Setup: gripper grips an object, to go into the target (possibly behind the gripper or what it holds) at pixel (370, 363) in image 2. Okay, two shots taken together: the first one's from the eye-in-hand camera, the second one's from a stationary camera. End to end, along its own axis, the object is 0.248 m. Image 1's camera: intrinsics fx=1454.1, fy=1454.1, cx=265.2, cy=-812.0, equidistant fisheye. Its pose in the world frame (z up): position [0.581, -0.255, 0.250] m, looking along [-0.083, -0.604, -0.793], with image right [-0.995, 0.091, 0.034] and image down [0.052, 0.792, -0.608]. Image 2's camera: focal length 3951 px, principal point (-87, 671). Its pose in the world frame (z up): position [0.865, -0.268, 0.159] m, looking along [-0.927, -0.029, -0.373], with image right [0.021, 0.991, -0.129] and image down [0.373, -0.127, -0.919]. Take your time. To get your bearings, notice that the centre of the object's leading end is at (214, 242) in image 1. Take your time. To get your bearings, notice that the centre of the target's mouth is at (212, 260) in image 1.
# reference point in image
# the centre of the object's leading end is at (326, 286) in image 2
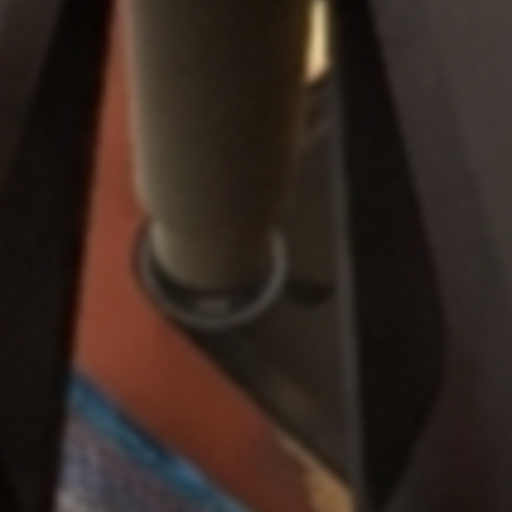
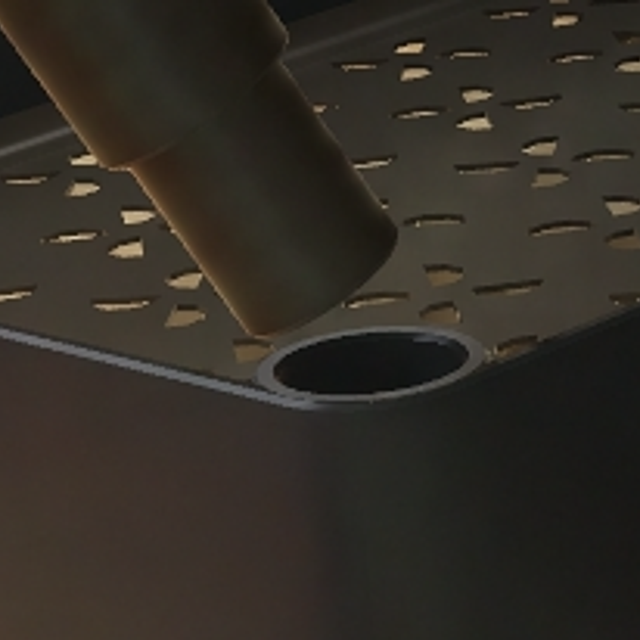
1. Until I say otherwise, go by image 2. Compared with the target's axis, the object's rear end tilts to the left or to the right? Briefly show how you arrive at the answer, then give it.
Leading end at (326, 286)
20 mm back along its center line: (173, 70)
If it were straight, that would be at (301, 23)
The difference has a component of 131.9 px to the left
At about 13.76 px/mm, that's 131.9 / 13.76 = 9.6 mm
Its rear end leans asin(9.6 / 20) = 29° that way, so its leading end points to the right
Answer: Left
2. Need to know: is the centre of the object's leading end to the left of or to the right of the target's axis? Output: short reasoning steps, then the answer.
Leading end at (326, 286), target at (370, 363)
Gap along the axis ≈ 6.3 mm
Pushed straight in, it lands at (333, 366)
Its miss has a component of 36.8 px to the left
Scale that way ≈ 13.4 px/mm
Offset = 36.8 / 13.4 = 2.7 mm
Answer: Left
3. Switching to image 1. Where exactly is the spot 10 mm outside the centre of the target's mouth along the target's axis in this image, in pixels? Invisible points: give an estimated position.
(212, 267)
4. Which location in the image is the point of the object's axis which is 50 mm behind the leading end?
(220, 18)
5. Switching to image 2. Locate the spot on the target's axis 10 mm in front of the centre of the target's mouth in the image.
(359, 235)
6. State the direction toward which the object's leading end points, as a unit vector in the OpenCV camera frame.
[0.59, 0.76, 0.27]
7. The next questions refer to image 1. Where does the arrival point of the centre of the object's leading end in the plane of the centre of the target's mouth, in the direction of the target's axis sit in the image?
(214, 239)
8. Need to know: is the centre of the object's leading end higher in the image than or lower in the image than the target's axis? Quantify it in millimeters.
Higher, 2.7 mm
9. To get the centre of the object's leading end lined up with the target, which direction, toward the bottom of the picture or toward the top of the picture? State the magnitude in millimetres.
Down, 2.7 mm
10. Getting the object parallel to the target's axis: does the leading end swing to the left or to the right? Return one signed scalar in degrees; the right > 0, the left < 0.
0
